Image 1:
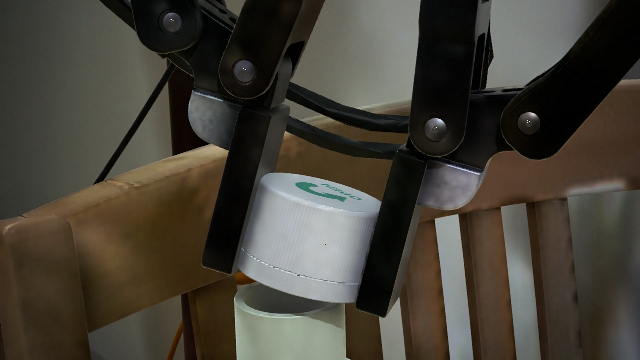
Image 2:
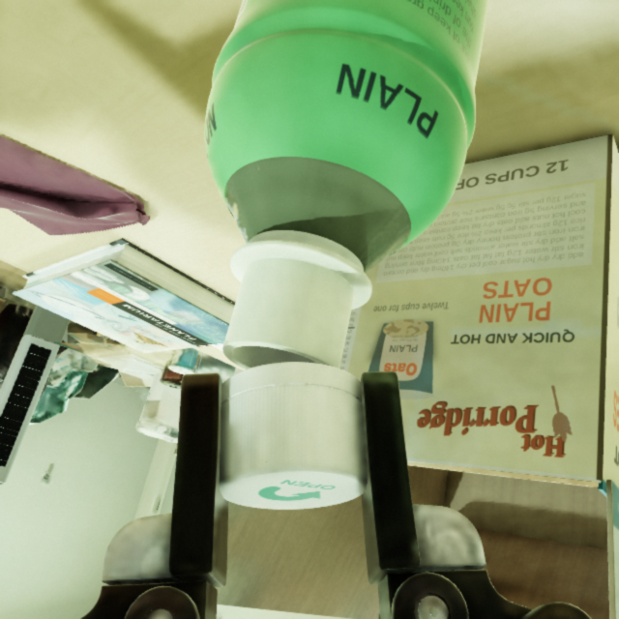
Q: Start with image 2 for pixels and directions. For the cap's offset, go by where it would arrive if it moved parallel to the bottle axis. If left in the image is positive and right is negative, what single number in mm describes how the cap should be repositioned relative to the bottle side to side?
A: +4 mm
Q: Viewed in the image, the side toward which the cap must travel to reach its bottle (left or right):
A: Left
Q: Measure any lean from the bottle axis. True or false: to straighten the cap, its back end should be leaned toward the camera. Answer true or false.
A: false
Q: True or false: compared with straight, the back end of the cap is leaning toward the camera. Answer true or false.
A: true
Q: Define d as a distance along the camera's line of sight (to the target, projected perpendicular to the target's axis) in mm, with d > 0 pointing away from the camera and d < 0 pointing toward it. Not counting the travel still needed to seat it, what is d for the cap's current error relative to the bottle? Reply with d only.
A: 2
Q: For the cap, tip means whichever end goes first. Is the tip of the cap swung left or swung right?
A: It's swung left.
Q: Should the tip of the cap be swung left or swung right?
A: It should be swung right.
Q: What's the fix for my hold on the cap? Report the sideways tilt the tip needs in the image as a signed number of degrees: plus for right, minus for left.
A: 13°
